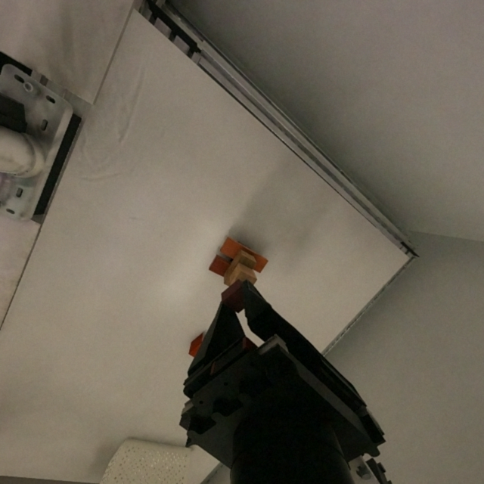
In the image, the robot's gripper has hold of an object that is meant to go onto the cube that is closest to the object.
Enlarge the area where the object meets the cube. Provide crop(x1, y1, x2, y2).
crop(190, 220, 290, 320)
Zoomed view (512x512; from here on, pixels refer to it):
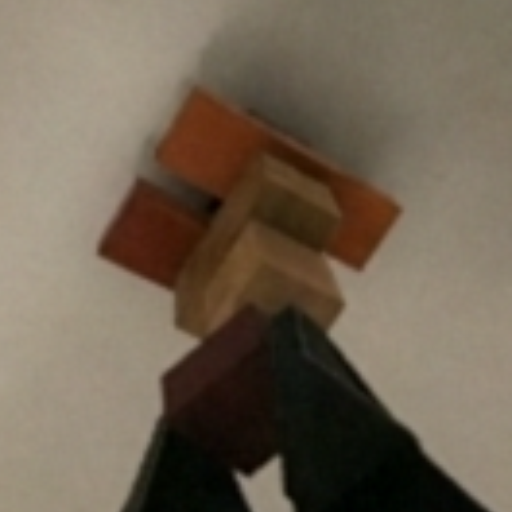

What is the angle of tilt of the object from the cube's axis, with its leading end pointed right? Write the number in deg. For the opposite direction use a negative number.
-2.0

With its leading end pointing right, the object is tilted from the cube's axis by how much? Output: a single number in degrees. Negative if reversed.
-2.0

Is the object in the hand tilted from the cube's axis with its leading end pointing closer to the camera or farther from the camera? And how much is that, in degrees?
8.2 deg closer

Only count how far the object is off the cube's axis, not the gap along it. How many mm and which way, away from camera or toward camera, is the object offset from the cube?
7.8 mm toward the camera.

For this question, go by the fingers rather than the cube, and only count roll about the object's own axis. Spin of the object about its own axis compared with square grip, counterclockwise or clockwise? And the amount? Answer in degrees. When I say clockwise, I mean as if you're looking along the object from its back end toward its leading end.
2.4 deg clockwise

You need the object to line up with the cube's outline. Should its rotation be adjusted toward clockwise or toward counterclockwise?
It should be adjusted toward counterclockwise.

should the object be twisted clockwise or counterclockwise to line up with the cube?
counterclockwise
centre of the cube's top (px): (278, 324)
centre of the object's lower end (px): (244, 368)
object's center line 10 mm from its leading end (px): (251, 399)
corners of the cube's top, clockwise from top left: (261, 260), (348, 305), (294, 385), (206, 344)
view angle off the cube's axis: 32.6 deg
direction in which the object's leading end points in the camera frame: [-0.18, -0.39, 0.90]
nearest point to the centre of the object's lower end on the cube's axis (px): (293, 385)
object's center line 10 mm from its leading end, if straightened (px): (248, 395)
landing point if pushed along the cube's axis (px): (235, 309)
